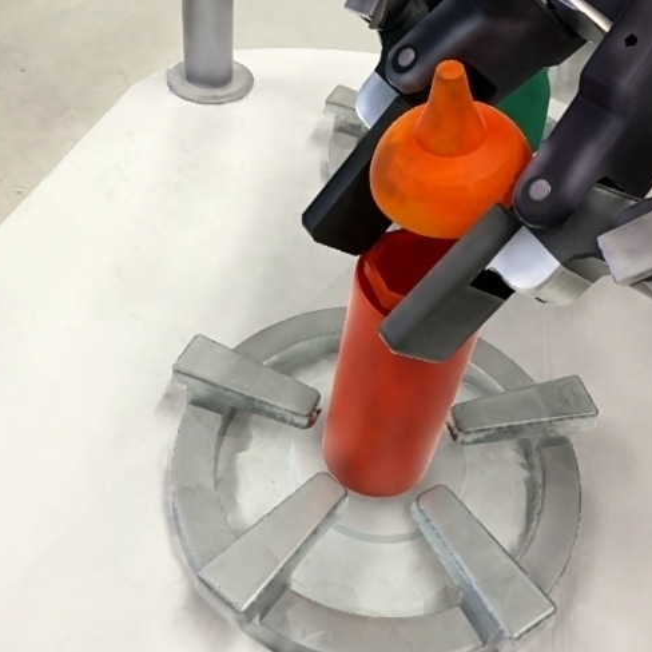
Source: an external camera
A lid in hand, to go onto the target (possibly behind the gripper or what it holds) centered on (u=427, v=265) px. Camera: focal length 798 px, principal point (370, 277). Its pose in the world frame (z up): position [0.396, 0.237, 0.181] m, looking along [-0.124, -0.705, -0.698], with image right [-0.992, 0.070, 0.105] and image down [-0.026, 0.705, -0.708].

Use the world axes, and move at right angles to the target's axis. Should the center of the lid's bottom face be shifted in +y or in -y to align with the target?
-y
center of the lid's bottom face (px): (452, 175)
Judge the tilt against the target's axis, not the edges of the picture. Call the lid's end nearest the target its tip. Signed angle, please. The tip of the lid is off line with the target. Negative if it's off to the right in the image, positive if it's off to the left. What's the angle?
-10.7°
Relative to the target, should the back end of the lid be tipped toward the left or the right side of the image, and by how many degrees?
Toward the right side, 10.7 degrees
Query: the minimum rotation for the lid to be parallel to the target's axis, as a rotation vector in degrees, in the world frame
[8, -13, 0]
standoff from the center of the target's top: 28 mm
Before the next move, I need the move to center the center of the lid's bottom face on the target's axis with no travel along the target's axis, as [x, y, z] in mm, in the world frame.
[0.6, -1.7, 0.0]
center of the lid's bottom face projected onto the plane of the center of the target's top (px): (431, 270)
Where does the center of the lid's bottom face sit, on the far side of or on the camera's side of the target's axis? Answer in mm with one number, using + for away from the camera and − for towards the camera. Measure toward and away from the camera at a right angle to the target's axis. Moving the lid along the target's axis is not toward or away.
-2
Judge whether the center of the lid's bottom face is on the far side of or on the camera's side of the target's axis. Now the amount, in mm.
camera's side, 2 mm
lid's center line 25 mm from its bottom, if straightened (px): (475, 71)
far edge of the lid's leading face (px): (461, 118)
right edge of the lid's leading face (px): (536, 181)
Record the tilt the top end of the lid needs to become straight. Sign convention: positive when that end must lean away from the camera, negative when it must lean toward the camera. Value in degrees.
11.3°
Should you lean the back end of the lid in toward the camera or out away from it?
away
